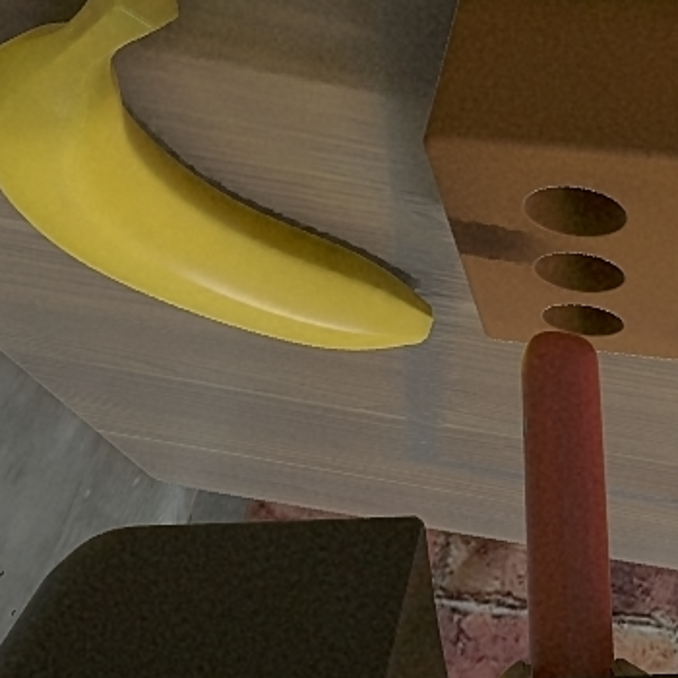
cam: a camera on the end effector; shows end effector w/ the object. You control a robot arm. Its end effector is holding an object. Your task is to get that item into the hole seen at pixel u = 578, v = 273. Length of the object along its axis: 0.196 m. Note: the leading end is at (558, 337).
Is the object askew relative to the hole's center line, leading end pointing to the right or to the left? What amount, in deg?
left, 4.9 degrees

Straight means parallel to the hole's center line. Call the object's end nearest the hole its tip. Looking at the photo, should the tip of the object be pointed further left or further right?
It should be pointed further right.

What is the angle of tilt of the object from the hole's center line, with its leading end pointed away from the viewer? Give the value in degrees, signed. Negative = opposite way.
+5.2

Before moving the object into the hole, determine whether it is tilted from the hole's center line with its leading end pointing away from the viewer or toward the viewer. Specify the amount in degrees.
away, 5.2 degrees

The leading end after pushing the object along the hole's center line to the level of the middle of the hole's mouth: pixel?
(570, 252)

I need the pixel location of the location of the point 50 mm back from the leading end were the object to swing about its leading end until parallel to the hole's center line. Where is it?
(520, 624)

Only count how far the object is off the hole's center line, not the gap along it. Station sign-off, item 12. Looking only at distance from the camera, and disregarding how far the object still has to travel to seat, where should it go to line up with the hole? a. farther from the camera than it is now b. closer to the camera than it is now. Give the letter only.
a

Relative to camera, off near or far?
Near

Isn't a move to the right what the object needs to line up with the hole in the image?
Yes

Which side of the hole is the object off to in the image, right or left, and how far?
Left, 2 mm
